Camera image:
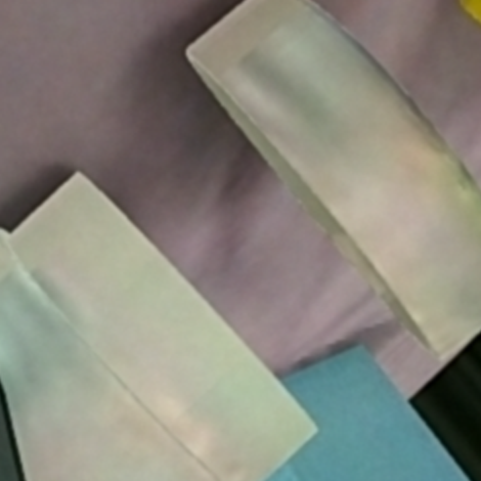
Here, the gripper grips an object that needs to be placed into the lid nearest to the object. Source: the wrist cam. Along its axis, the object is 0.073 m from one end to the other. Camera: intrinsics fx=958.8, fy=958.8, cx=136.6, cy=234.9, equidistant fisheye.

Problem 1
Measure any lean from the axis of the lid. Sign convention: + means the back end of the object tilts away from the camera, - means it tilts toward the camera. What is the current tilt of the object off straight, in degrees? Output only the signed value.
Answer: -8
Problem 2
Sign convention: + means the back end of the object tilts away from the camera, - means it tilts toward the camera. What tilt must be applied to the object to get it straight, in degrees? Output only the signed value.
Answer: +8
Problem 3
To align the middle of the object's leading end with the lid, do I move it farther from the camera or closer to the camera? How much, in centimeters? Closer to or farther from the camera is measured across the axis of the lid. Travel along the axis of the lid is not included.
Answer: Hard to tell from this view: probably between 2.70 cm closer and 0.10 cm closer. A closer look or another angle would help.
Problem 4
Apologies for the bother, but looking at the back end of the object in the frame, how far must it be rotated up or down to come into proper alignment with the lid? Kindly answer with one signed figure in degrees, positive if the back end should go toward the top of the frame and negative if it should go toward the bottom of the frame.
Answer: +4°
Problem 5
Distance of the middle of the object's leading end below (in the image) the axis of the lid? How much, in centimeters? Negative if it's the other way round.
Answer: 0.01
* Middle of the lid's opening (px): (312, 206)
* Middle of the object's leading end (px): (197, 301)
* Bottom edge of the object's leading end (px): (316, 428)
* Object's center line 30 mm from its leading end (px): (32, 453)
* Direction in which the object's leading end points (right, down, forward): [0.73, -0.68, 0.03]
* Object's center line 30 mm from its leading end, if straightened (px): (28, 436)
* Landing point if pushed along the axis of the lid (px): (311, 208)
